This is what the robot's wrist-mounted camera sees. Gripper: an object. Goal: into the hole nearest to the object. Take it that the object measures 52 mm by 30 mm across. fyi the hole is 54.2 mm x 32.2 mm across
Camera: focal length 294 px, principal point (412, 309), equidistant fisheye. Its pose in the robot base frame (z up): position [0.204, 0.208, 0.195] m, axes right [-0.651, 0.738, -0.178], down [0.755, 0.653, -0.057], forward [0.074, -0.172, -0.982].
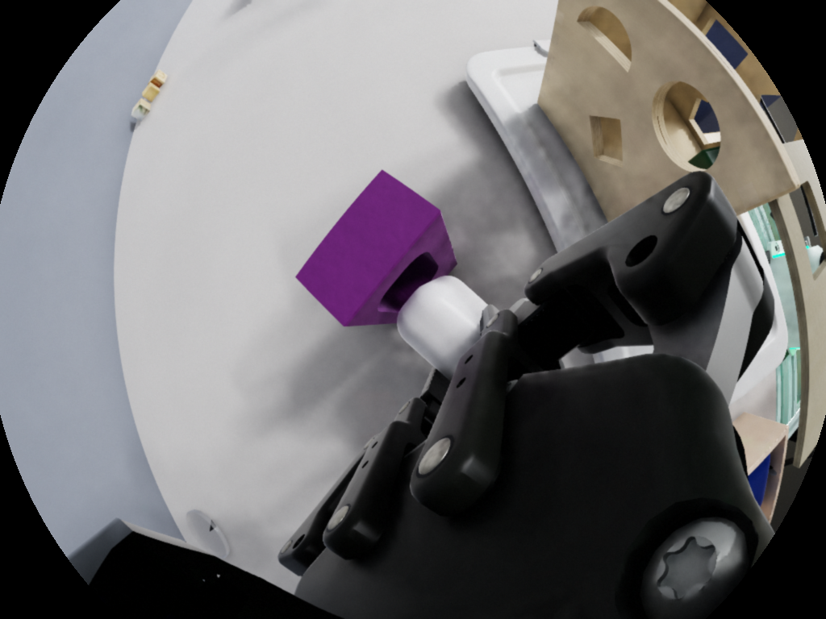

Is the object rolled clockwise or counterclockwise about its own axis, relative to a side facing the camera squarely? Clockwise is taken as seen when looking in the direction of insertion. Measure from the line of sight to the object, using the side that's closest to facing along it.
Counterclockwise
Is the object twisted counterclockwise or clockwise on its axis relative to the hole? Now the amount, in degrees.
Counterclockwise, 13°
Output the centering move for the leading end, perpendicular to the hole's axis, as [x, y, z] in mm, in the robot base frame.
[-0.3, 0.0, 2.4]
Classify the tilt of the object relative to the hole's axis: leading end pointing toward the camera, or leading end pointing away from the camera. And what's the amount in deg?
Toward, 5°
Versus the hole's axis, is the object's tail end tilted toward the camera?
No
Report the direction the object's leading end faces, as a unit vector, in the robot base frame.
[-0.02, -1.00, 0.09]
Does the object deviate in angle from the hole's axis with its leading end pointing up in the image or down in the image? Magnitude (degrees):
Up, 1°
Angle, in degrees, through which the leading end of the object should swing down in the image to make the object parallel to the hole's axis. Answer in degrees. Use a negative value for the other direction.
1
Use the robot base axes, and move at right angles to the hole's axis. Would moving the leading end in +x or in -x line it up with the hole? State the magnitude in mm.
-x, 0.3 mm
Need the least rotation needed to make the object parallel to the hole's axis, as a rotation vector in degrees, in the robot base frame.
[5, 0, 1]
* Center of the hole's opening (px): (412, 286)
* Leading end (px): (418, 292)
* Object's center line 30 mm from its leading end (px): (466, 335)
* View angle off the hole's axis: 77°
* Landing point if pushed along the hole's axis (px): (412, 287)
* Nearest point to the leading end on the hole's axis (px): (418, 291)
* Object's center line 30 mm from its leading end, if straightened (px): (467, 334)
